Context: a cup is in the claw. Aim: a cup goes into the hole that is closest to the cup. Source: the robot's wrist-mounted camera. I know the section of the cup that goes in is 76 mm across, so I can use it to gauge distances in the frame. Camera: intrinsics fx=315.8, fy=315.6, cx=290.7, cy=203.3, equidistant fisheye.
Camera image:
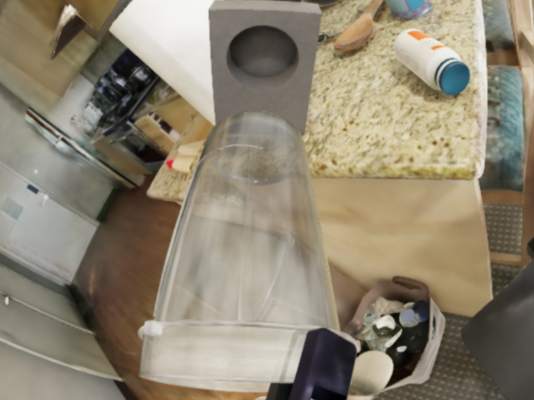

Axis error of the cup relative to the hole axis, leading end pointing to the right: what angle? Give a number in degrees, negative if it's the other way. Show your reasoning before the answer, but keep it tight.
Leading end at (255, 148)
50 mm back along its center line: (251, 203)
If it were straight, that would be at (252, 201)
The difference has a component of 0.6 px to the left
At about 1.61 px/mm, that's 0.6 / 1.61 = 0.4 mm
Its rear end leans asin(0.4 / 50) = 0° that way
Answer: 0
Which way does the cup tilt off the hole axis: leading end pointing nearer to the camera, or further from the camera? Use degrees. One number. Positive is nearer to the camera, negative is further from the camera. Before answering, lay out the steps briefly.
If it were straight, the cup would be seen about 41° from end-on
It's seen about 44° from end-on
Its rear end leans 44 - 41 = 3° further from the camera, so its leading end points nearer to the camera
Answer: 3
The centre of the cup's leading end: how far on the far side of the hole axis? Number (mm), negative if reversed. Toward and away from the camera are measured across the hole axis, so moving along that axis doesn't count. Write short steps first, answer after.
Leading end at (255, 148), hole at (262, 58)
Gap along the axis ≈ 160.8 mm
Pushed straight in, it lands at (262, 55)
Its miss has a component of 2.9 px nearer to the camera
Scale that way ≈ 0.78 px/mm
Offset = 2.9 / 0.78 = 3.7 mm
Answer: -3.7
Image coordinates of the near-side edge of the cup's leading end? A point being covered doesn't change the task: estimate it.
(258, 109)
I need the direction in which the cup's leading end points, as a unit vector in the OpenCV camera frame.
[-0.03, -0.80, 0.59]
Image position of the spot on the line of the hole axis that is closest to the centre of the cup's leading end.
(255, 151)
